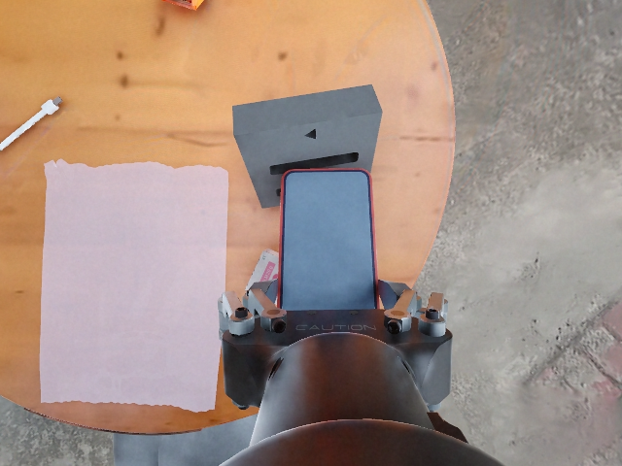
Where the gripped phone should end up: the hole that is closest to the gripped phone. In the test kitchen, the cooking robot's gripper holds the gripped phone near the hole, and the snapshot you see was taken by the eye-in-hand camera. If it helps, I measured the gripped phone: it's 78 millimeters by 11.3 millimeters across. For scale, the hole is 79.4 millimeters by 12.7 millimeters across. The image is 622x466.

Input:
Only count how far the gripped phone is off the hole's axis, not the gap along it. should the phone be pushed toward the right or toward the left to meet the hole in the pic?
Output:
toward the left
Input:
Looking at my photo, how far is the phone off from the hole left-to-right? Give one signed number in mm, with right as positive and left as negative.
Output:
+9.2 mm
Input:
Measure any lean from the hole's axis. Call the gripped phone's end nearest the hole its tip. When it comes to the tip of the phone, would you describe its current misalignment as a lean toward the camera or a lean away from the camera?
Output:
Toward
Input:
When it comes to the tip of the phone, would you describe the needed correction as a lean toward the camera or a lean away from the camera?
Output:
Away
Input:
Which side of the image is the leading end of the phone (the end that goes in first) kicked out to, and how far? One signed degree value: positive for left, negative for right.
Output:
-10.7°
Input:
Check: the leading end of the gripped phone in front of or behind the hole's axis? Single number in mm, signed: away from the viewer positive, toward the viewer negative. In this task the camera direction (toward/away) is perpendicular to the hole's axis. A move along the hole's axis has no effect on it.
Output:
3.5
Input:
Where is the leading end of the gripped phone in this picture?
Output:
(326, 170)
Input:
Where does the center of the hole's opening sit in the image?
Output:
(314, 163)
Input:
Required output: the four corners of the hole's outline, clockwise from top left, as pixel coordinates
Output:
(267, 166), (359, 151), (357, 161), (270, 175)
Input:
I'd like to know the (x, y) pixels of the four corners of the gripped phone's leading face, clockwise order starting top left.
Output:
(287, 168), (365, 167), (363, 172), (289, 173)
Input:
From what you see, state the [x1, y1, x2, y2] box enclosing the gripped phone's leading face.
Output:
[287, 167, 365, 173]
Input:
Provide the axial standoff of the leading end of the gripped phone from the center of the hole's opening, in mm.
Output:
7.5 mm
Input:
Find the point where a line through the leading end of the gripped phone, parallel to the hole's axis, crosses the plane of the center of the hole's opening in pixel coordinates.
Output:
(324, 163)
